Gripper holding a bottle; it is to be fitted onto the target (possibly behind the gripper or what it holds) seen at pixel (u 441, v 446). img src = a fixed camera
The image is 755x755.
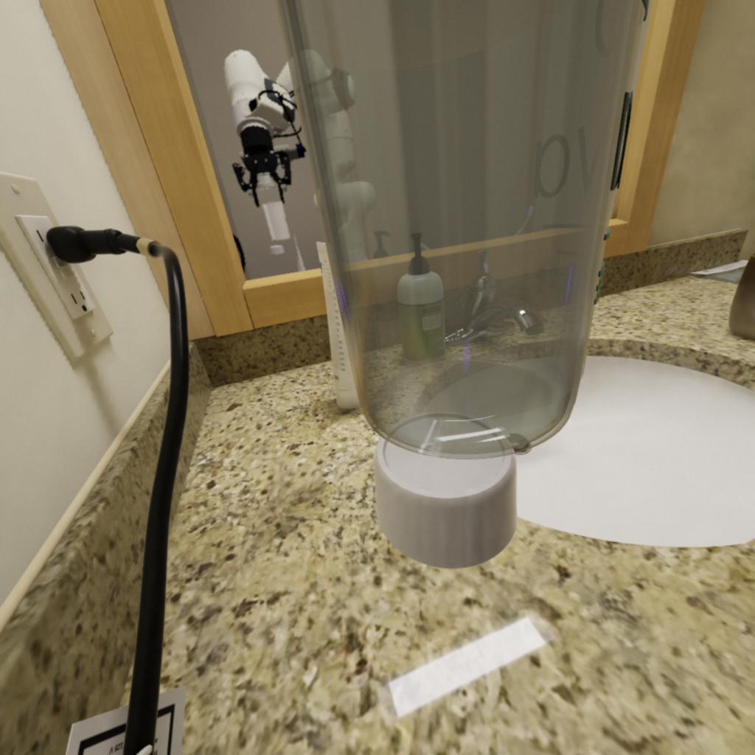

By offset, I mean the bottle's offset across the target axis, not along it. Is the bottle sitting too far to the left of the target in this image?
No

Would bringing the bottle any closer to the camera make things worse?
No

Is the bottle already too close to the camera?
No

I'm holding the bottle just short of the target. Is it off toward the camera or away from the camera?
It's off away from the camera.

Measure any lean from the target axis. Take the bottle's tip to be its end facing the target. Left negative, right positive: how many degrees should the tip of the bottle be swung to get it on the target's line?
-2°
